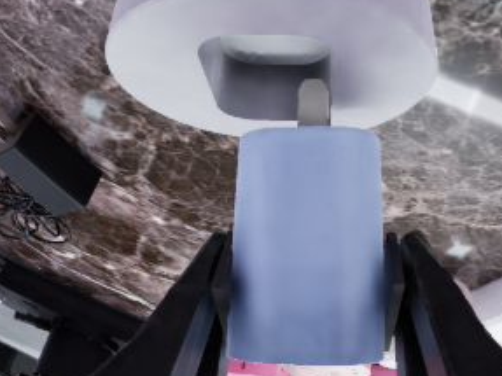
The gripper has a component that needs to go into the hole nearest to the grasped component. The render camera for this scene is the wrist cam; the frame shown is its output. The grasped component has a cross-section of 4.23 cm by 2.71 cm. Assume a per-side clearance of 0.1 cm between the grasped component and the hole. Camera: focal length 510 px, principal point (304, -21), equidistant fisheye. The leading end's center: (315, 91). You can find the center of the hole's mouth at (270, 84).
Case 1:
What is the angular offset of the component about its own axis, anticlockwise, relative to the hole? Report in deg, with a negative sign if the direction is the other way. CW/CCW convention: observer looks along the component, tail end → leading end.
5

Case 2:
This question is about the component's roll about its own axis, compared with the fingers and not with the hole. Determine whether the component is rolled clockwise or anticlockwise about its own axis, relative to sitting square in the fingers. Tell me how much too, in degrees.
Anticlockwise, 5°

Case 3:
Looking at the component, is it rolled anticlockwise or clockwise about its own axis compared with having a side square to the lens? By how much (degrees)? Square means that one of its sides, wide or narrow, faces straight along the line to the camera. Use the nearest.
Anticlockwise, 5°

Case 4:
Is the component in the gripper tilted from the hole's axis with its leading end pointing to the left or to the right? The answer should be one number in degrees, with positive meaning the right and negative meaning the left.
1

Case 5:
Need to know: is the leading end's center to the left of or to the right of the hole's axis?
Right
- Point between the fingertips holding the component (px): (311, 251)
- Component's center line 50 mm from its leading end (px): (312, 315)
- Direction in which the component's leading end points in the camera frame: [0.02, -0.80, 0.59]
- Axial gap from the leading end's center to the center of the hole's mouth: 1.5 mm
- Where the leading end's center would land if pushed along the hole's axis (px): (315, 86)
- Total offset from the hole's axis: 10.5 mm
